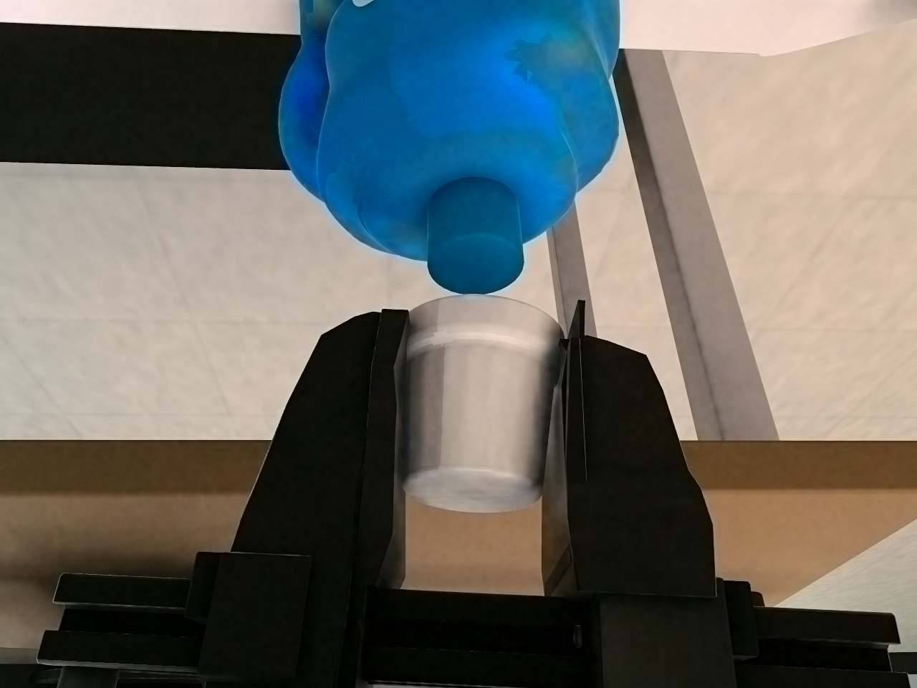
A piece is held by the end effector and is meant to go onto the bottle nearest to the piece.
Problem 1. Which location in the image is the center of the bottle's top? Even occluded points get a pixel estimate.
(476, 267)
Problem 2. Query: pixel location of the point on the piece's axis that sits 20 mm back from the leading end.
(473, 465)
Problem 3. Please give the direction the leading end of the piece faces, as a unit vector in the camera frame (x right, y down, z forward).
[0.07, -0.88, 0.47]
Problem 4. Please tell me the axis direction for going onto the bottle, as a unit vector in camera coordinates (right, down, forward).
[-0.03, -0.83, 0.55]
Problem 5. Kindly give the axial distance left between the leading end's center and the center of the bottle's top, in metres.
0.0133 m
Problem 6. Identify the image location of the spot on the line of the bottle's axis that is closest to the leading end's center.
(480, 336)
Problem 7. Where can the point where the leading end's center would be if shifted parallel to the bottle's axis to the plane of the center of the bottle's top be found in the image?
(476, 267)
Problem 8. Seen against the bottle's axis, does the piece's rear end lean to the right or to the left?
Left
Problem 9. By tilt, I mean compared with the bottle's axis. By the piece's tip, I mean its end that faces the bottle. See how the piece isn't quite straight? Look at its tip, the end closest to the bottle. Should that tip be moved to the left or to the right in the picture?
Left
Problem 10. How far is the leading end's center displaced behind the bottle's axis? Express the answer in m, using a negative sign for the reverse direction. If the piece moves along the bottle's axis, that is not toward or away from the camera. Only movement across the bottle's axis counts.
0.0001
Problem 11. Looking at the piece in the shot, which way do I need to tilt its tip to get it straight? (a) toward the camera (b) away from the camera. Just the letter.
b
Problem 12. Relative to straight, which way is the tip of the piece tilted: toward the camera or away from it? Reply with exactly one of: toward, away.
toward
